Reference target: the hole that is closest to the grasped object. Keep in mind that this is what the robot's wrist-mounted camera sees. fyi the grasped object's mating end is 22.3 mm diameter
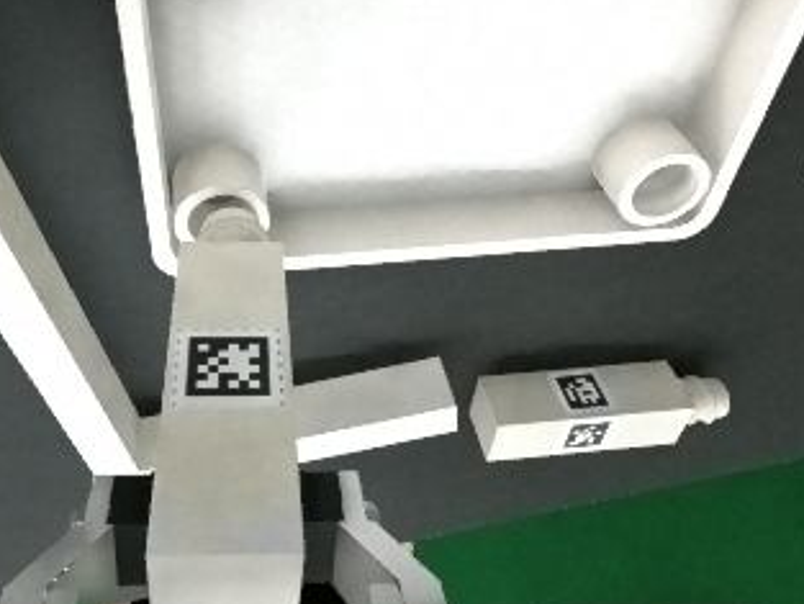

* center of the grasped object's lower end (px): (232, 231)
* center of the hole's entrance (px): (223, 223)
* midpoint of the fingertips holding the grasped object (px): (227, 493)
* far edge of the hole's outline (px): (226, 249)
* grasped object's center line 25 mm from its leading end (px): (231, 279)
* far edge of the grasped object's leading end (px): (234, 255)
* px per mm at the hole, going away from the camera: 2.2
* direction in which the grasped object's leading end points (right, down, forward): [-0.04, -0.58, 0.81]
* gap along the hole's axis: 8.7 mm
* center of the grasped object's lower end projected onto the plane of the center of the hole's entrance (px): (230, 214)
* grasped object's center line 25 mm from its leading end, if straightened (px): (237, 284)
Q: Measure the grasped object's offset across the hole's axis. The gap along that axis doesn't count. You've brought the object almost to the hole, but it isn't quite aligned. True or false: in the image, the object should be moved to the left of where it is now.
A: True
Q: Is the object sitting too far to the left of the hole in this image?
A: No
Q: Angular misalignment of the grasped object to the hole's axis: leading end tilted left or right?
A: right
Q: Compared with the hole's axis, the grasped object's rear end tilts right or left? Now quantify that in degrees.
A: 4° left
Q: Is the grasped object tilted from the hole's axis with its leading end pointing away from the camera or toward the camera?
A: away
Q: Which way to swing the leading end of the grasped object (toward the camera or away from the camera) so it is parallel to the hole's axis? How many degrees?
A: 5° toward
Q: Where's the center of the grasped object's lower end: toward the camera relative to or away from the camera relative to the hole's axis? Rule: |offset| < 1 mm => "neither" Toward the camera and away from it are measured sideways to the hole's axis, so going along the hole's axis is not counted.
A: toward
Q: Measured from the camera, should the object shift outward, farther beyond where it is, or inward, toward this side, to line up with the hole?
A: Outward
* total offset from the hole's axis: 4.6 mm
